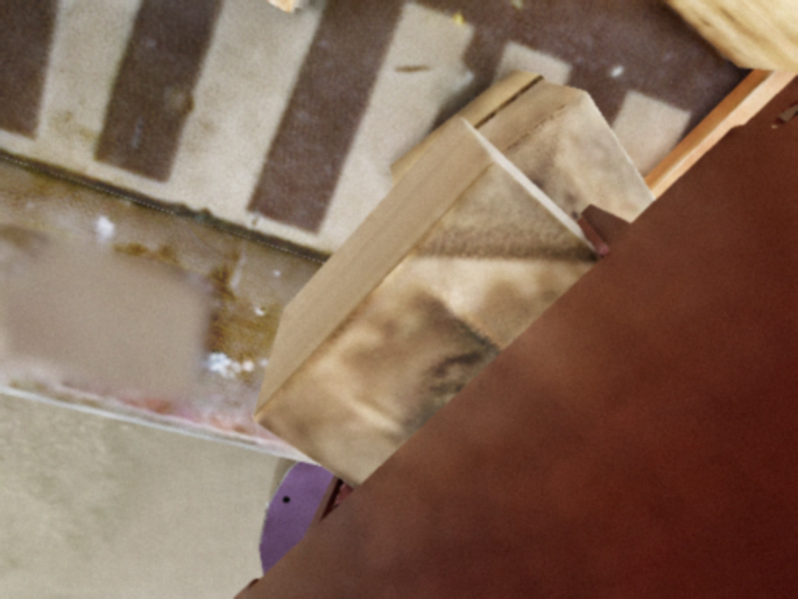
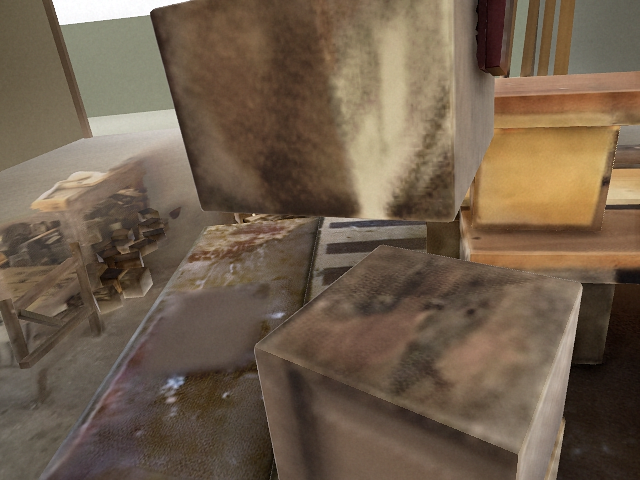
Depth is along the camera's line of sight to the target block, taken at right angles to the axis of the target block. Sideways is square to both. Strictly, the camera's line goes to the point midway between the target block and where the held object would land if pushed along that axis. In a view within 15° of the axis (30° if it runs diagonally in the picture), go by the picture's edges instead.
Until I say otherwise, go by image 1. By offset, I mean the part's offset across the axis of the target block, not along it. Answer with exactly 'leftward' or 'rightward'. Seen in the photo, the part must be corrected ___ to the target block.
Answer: rightward

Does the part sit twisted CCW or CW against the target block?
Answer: It sits twisted 11° CCW.

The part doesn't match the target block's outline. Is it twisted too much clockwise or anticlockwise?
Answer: anticlockwise

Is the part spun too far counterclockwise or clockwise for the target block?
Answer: Counterclockwise

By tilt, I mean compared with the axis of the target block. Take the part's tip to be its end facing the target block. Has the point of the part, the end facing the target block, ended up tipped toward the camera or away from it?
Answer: Toward the camera

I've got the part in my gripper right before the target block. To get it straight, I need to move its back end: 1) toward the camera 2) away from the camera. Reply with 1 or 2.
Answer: 1

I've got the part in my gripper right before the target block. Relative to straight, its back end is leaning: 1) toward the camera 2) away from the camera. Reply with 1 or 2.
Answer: 2
